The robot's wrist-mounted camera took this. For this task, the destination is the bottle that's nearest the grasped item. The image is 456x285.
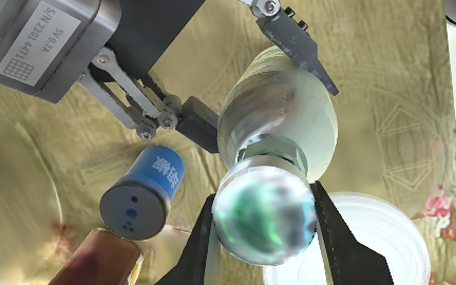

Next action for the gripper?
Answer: Tilt the grasped item's back end 2 deg left and 8 deg away from the camera, pivoting on its leading end. Then slide it straight on.
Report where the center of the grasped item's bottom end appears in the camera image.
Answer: [265, 201]
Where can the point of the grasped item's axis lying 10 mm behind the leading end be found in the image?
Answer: [265, 213]
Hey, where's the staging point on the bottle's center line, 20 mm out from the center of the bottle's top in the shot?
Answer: [266, 209]
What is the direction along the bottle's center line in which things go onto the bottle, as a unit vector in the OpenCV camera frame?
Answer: [0.10, -0.39, 0.91]
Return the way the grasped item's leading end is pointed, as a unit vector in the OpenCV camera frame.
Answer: [0.05, -0.26, 0.96]
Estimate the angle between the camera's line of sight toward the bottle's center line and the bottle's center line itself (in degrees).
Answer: 26
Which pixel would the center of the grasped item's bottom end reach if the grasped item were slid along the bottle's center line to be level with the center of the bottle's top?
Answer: [267, 179]
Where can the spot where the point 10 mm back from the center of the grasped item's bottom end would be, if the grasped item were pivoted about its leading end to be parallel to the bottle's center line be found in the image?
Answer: [263, 218]
